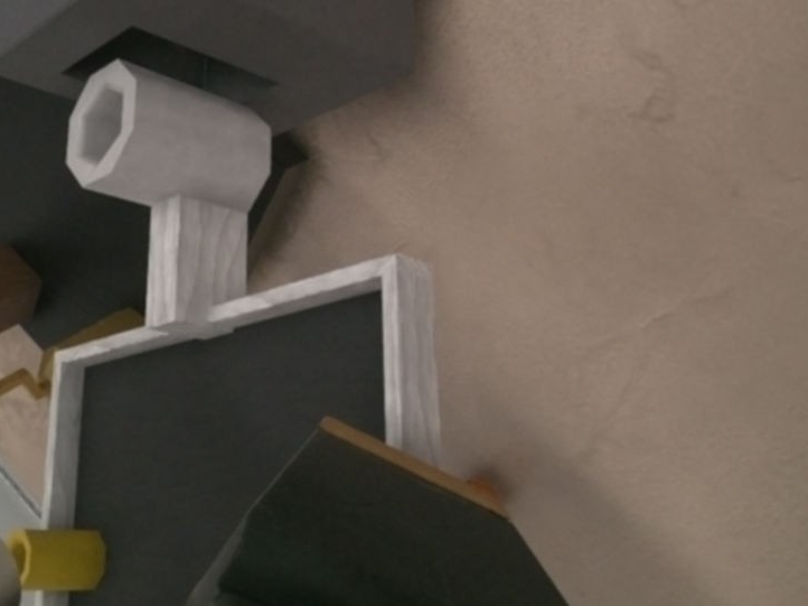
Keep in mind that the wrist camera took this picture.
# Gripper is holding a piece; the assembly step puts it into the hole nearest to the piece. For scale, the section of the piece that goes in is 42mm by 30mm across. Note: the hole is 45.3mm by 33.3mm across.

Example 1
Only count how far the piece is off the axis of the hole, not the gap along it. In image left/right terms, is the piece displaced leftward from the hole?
No
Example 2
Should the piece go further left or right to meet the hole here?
left
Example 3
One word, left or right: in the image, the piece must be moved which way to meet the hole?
left
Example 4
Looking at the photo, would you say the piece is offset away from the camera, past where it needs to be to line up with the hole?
Yes
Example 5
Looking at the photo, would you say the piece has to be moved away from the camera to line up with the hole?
No
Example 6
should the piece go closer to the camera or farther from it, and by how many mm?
closer to the camera, 4.7 mm
